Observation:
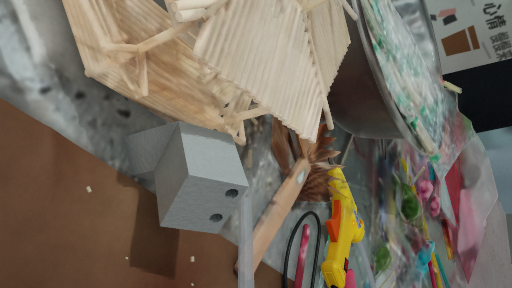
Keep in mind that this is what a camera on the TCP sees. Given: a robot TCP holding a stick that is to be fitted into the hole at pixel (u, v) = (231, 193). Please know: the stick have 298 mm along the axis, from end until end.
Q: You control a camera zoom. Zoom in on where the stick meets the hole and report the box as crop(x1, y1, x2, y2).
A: crop(200, 160, 300, 260)
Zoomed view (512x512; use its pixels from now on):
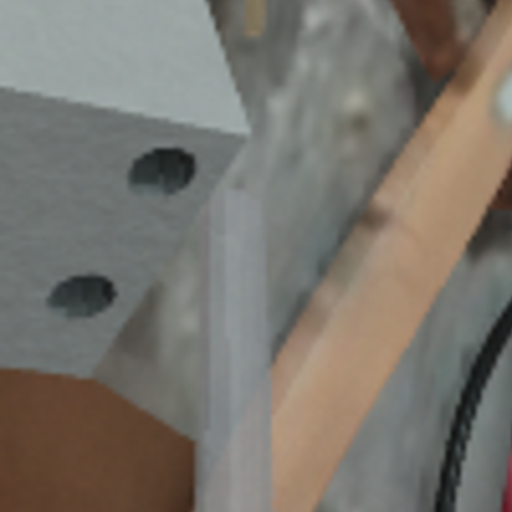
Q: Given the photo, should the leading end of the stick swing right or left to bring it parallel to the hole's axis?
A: left
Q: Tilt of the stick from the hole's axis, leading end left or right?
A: right
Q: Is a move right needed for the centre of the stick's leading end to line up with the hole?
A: no
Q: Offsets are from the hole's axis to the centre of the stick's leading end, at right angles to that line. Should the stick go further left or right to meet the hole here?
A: left
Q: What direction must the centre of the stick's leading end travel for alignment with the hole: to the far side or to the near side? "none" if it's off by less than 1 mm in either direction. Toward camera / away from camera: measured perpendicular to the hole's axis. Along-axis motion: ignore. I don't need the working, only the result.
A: near side
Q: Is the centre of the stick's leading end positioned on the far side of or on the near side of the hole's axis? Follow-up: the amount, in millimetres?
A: far side, 8.6 mm
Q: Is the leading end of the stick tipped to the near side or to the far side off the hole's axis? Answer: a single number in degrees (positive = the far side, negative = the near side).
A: +16
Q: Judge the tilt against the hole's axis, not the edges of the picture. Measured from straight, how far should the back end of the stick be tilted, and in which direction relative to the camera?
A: 16°, away from the camera
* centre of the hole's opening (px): [162, 172]
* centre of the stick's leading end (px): [232, 214]
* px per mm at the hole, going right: 9.3
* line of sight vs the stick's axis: 35 degrees
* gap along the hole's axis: 1.3 mm
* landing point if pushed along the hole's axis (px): [230, 205]
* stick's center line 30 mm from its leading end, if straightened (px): [301, 433]
